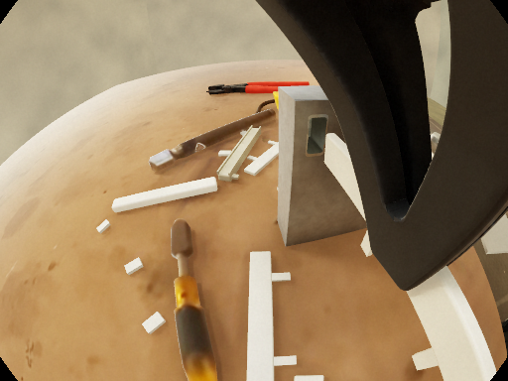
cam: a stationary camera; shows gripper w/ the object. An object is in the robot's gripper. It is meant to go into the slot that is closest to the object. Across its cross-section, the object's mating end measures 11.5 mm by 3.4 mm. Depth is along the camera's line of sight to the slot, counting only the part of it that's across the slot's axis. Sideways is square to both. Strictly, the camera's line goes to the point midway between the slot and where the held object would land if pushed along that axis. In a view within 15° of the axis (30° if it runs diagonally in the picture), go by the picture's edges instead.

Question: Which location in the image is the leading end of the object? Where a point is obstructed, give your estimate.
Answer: (328, 147)
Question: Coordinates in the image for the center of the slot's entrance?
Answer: (316, 136)
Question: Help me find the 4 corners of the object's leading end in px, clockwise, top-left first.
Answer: (325, 133), (334, 131), (331, 161), (323, 162)
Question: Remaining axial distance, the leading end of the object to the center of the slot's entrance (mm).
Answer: 9.6 mm
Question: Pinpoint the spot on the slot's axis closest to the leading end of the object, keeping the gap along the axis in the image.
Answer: (327, 148)
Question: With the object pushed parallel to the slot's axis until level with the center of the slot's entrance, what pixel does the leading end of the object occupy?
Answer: (317, 135)
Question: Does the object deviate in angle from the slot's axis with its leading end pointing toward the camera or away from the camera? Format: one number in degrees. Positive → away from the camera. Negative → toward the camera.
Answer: 2
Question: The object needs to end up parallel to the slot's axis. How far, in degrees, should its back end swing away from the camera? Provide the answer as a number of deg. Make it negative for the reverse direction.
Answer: 2
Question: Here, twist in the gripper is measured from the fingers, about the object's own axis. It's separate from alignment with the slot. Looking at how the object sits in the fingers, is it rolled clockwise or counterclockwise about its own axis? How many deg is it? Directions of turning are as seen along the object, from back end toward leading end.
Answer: Counterclockwise, 1°
